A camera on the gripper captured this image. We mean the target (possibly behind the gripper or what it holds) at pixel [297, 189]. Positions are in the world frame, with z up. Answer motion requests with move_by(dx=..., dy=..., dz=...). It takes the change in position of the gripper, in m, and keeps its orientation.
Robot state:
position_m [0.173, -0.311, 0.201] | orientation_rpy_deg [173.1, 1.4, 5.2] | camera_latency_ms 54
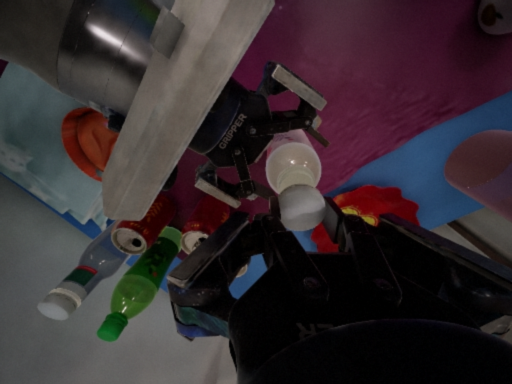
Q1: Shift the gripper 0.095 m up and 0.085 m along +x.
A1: move_by(dx=0.085, dy=0.000, dz=0.095)

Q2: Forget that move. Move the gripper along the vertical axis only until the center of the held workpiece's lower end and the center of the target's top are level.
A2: move_by(dx=0.000, dy=0.000, dz=-0.032)
